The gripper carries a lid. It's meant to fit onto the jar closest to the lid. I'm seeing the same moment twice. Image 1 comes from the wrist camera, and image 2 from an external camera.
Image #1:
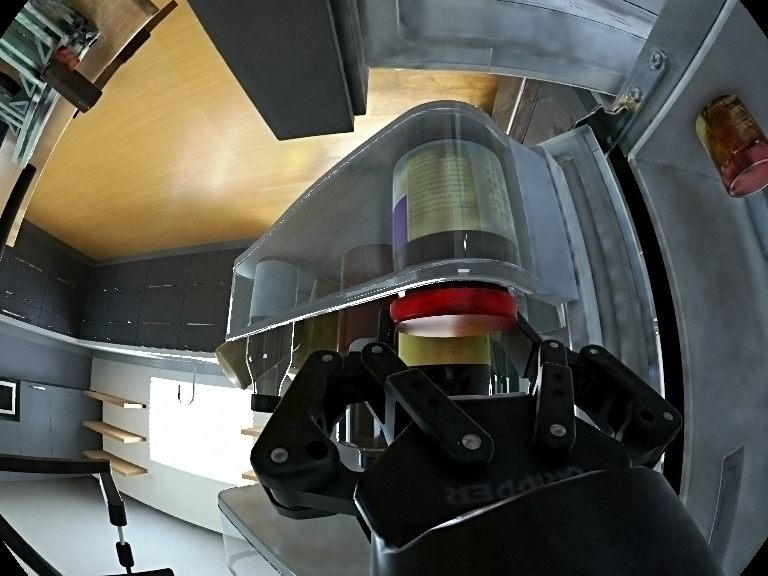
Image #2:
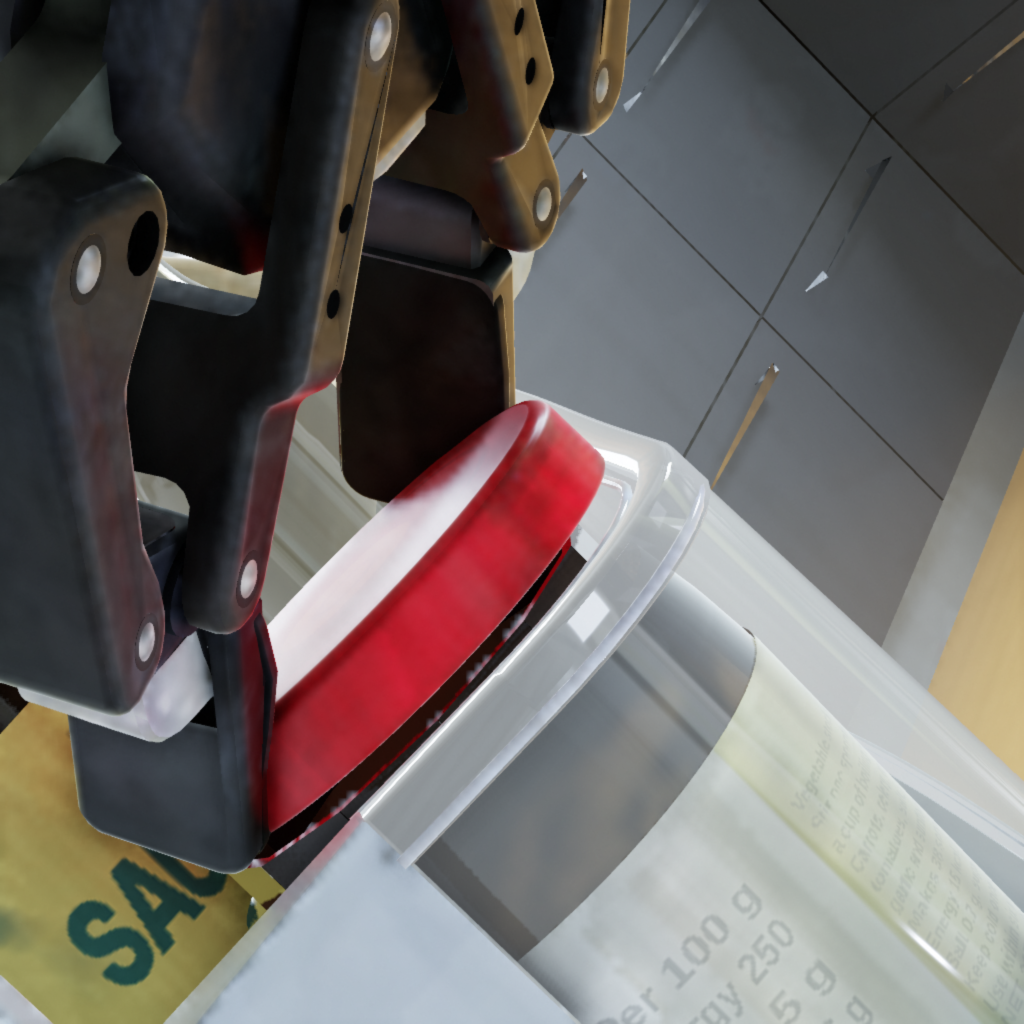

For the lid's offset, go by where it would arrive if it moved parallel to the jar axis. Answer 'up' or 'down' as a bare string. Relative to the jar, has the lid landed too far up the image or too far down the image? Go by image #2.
up
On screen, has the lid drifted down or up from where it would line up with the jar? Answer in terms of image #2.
Up
